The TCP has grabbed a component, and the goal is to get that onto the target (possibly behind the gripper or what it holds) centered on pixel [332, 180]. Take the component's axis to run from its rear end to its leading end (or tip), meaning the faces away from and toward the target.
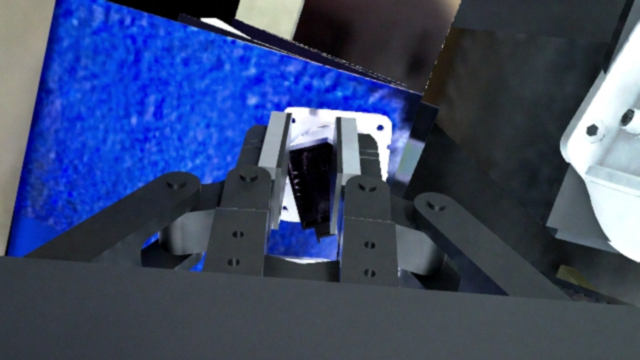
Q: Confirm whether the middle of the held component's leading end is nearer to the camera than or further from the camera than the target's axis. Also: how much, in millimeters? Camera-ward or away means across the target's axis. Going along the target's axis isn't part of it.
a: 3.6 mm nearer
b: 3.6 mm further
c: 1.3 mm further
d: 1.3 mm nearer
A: d
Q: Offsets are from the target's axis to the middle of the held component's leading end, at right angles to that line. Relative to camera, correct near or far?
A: Far
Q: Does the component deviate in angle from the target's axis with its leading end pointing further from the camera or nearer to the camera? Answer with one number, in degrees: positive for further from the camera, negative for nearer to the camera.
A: -1
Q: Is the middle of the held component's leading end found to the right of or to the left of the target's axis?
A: Left
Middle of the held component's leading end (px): [318, 186]
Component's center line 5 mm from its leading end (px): [318, 190]
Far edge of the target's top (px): [333, 232]
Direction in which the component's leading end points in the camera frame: [0.00, -0.29, 0.96]
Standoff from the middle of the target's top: 11.3 mm
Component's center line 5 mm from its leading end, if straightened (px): [318, 190]
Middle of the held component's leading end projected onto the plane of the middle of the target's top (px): [318, 177]
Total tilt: 1°
